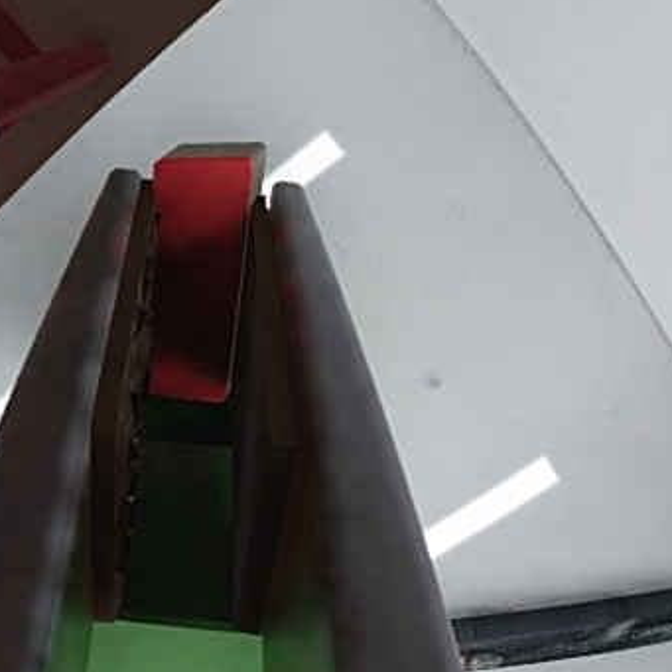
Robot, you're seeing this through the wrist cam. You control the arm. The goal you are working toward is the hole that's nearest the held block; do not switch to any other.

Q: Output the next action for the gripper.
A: Roll the held block 11.6 deg anticlockwise, as seen from its tail end. Then push it straight in.
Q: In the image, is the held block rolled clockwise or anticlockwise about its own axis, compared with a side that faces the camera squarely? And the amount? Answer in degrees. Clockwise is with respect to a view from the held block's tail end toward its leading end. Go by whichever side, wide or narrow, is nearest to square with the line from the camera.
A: 14.2 deg clockwise
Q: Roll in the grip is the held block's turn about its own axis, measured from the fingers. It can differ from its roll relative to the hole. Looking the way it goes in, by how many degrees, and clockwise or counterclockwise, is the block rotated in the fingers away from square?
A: It's rotated 15.3° clockwise away from square.
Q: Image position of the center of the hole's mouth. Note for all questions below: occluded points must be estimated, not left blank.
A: [192, 416]
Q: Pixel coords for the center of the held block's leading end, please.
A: [193, 384]
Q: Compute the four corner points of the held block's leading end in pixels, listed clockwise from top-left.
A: [165, 361], [239, 376], [223, 410], [144, 393]
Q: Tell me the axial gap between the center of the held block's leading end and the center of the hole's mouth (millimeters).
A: 5.1
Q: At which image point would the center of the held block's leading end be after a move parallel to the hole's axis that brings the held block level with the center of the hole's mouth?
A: [191, 415]
